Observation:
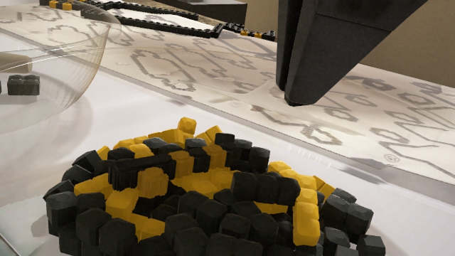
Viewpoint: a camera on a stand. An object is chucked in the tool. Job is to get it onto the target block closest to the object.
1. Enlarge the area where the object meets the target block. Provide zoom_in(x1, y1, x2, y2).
zoom_in(200, 30, 360, 190)
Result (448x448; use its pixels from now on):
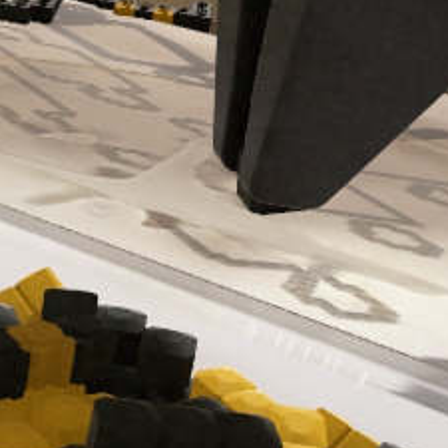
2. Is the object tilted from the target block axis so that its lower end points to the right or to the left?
Right
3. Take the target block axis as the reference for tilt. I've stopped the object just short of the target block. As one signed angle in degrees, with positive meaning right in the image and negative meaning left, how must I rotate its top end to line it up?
8°
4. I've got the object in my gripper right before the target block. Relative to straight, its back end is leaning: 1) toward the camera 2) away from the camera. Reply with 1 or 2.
1
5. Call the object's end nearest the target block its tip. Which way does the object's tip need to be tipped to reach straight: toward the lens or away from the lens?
Toward the lens, by 7°.
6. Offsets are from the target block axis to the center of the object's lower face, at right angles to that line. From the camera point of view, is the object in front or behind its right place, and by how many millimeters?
Behind, 2.9 mm
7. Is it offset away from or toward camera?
Away
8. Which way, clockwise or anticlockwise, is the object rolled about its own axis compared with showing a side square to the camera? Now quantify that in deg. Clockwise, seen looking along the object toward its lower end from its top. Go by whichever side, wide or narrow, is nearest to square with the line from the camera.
Anticlockwise, 20°
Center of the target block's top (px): [254, 398]
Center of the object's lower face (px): [273, 199]
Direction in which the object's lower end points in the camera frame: [0.03, 0.87, 0.48]
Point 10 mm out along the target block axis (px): [269, 335]
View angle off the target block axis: 62°
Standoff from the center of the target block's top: 28.4 mm
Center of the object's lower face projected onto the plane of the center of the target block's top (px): [233, 383]
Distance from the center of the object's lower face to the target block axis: 4.4 mm
